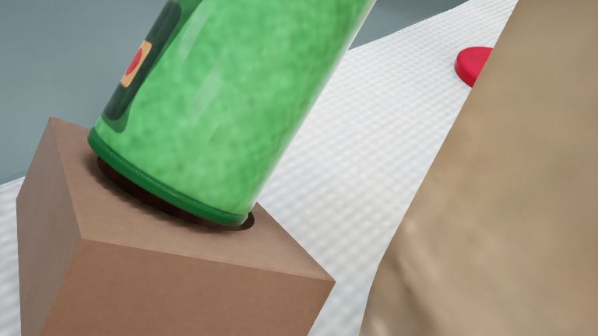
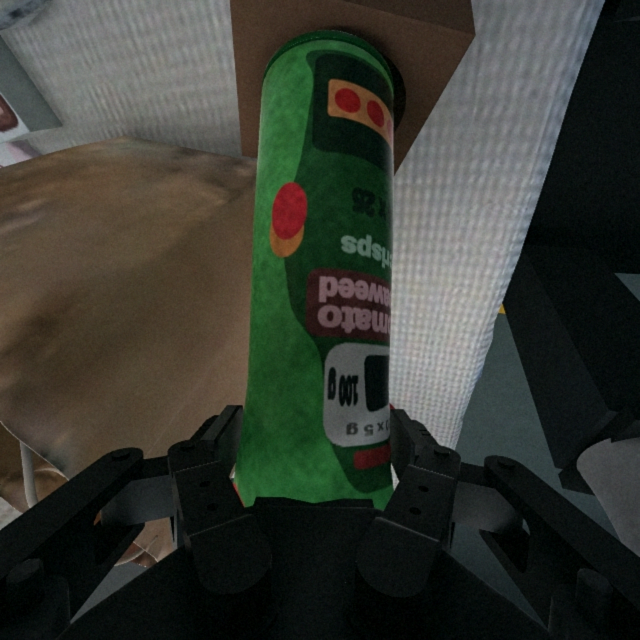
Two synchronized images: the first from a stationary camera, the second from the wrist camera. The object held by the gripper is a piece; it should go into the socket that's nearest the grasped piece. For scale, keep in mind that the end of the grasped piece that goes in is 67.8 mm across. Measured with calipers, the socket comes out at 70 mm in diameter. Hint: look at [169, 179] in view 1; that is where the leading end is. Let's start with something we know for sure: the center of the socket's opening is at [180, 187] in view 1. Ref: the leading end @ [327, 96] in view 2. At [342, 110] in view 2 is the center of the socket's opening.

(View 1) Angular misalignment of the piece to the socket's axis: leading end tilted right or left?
Left

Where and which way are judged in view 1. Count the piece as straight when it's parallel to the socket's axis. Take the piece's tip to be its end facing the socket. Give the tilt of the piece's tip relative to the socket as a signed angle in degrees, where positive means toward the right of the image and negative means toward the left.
-6°

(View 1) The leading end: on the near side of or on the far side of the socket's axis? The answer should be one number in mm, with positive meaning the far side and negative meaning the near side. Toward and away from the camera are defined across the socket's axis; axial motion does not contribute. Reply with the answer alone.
-14.1

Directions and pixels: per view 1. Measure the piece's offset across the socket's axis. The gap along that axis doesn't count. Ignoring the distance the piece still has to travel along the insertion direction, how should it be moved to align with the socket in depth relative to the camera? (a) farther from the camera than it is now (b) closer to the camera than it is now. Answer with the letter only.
a

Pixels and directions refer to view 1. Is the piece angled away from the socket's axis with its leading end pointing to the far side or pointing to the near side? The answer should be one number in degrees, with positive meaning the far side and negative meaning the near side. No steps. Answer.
-5

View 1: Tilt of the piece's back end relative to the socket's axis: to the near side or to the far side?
Far side
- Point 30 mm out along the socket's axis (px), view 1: [210, 124]
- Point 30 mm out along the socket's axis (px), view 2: [341, 153]
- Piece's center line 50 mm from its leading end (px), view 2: [324, 185]
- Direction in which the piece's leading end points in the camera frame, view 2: [0.04, -0.99, 0.14]
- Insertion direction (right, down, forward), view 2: [0.04, -0.96, 0.27]
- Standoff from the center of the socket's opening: 5.6 mm
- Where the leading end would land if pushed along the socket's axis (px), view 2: [328, 88]
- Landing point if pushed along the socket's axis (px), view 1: [163, 192]
